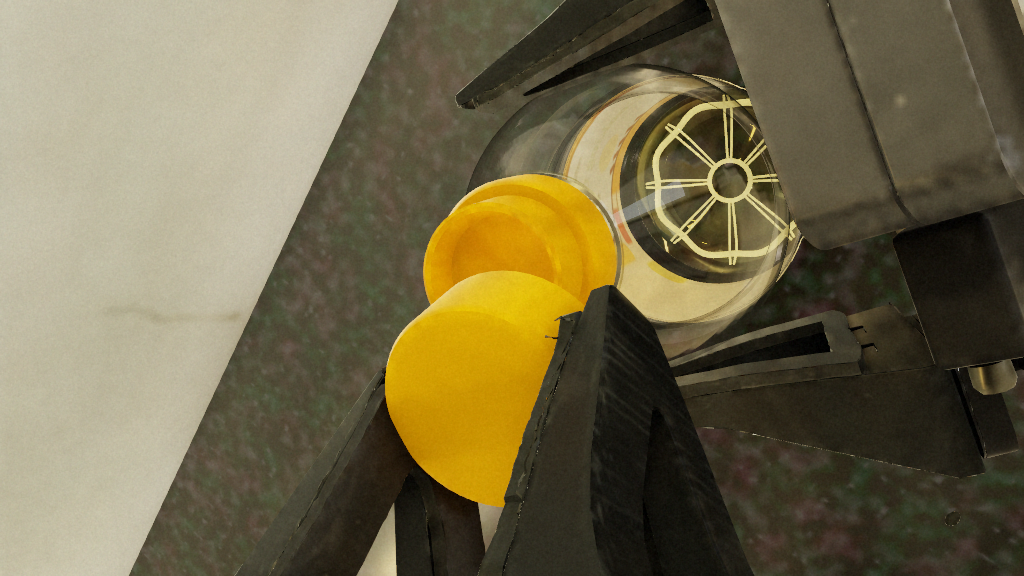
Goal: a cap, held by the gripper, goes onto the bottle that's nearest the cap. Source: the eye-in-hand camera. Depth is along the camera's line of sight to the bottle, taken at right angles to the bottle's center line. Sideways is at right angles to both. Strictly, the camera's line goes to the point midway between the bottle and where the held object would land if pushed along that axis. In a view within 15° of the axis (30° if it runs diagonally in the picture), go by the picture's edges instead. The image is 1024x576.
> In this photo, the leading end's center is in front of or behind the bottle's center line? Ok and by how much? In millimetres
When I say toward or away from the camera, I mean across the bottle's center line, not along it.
8 mm in front
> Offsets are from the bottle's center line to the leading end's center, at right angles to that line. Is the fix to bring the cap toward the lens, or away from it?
Away from the lens, 8 mm.
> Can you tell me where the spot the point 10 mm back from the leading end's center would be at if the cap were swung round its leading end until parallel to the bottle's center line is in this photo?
(490, 389)
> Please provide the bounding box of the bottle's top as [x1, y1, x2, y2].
[422, 202, 560, 352]
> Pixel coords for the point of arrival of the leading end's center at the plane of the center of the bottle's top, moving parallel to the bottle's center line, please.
(567, 336)
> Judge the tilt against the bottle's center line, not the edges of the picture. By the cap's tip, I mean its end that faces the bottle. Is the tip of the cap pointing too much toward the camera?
Yes
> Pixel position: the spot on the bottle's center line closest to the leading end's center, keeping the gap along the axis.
(430, 301)
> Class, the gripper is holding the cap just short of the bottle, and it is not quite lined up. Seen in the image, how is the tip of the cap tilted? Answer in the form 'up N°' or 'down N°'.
up 9°
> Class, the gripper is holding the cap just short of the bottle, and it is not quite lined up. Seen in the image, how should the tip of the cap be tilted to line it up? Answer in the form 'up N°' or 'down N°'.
down 9°
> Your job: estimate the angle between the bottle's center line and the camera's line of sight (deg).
25
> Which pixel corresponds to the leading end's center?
(519, 369)
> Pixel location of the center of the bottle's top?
(489, 278)
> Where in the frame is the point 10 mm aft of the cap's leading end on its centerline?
(489, 403)
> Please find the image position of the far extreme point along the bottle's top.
(430, 310)
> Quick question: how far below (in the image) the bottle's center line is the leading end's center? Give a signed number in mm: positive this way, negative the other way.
14
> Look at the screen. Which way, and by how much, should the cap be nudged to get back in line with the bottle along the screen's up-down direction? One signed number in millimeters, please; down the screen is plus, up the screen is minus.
-14 mm
